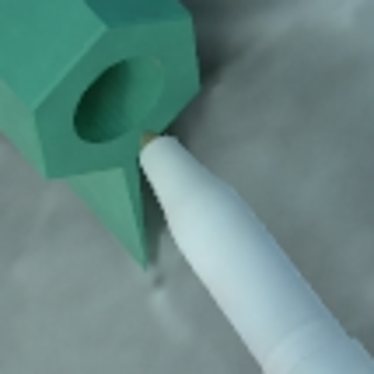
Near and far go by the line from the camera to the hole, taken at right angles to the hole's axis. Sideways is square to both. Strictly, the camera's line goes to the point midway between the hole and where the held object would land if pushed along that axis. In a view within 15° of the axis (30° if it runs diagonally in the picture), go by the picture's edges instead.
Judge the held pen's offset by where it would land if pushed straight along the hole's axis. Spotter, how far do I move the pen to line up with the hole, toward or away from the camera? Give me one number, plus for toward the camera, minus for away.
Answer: +3 mm
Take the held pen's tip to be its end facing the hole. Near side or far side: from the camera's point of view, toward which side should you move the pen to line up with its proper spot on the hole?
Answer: Near side
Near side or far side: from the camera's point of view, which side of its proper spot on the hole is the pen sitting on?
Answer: Far side
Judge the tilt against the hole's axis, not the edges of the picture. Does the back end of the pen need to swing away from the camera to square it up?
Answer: No
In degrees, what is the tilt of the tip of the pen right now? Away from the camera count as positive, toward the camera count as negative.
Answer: -5°
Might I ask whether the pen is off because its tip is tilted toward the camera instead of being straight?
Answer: Yes
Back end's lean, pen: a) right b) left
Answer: b
